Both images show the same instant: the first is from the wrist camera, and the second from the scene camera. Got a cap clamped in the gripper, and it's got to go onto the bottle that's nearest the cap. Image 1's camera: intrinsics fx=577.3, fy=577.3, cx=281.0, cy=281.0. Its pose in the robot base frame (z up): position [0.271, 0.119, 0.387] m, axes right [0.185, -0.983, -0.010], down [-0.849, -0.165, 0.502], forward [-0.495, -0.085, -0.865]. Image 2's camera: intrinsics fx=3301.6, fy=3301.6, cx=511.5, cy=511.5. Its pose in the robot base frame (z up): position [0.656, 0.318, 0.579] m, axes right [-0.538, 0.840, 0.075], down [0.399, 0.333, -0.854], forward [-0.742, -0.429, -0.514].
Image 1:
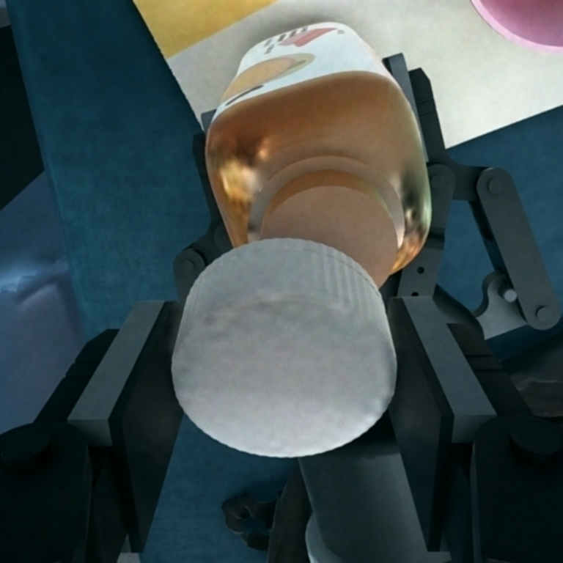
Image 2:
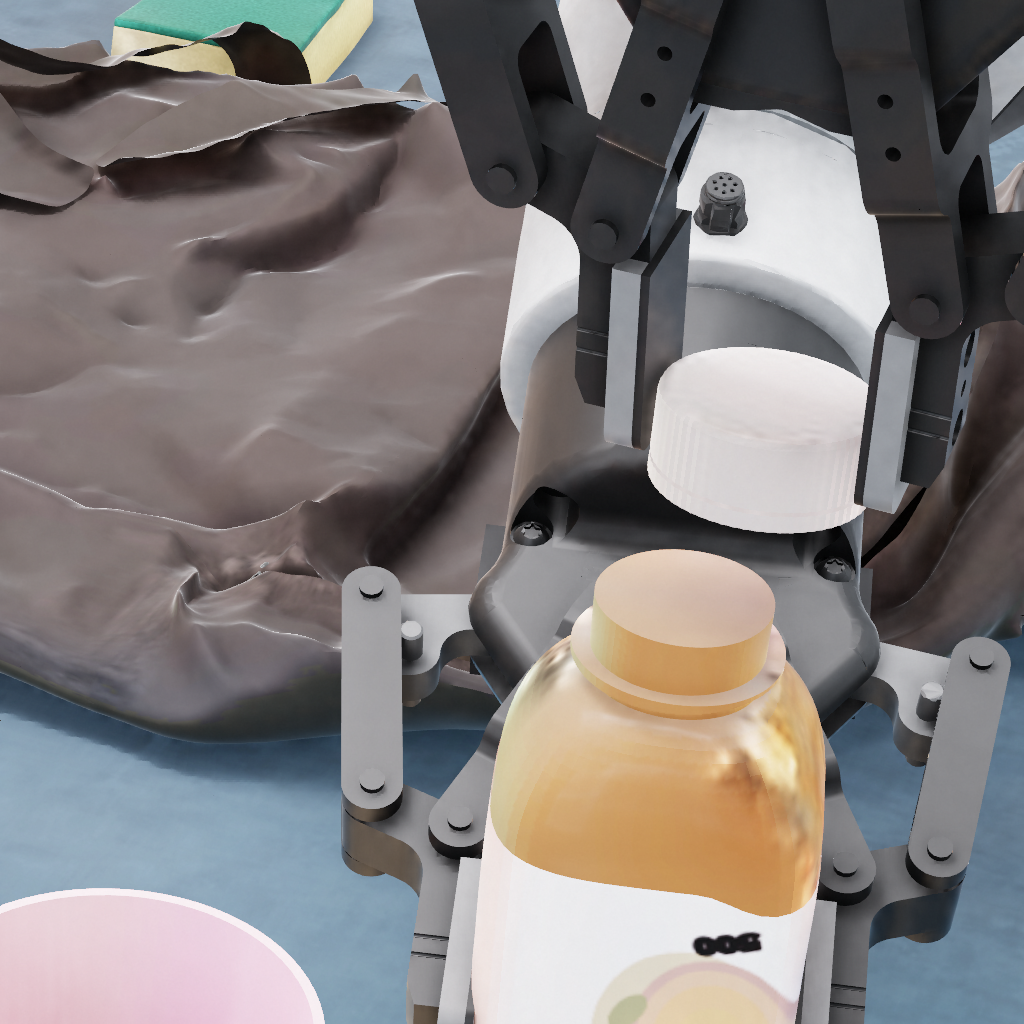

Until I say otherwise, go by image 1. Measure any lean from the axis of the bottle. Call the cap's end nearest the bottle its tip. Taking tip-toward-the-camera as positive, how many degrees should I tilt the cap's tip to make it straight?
-4 degrees

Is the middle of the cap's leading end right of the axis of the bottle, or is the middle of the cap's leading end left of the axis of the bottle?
left

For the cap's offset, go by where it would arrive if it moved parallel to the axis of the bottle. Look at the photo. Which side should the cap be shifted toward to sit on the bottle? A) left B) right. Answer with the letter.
B

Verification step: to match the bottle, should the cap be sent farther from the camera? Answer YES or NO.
NO
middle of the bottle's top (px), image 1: (327, 252)
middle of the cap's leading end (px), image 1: (284, 324)
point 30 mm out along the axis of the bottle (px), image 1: (336, 326)
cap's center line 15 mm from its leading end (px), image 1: (284, 378)
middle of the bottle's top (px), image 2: (685, 596)
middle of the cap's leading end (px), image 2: (758, 481)
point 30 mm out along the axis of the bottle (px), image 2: (703, 449)
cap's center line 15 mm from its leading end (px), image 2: (770, 402)
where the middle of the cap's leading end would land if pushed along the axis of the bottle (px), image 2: (742, 603)
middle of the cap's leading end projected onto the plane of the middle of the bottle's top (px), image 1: (285, 262)
